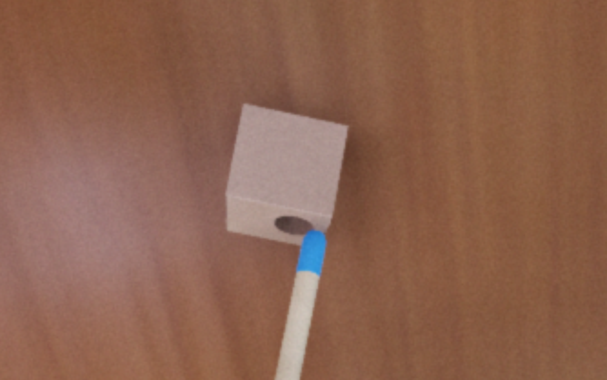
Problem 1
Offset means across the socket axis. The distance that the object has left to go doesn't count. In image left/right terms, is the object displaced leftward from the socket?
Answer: No
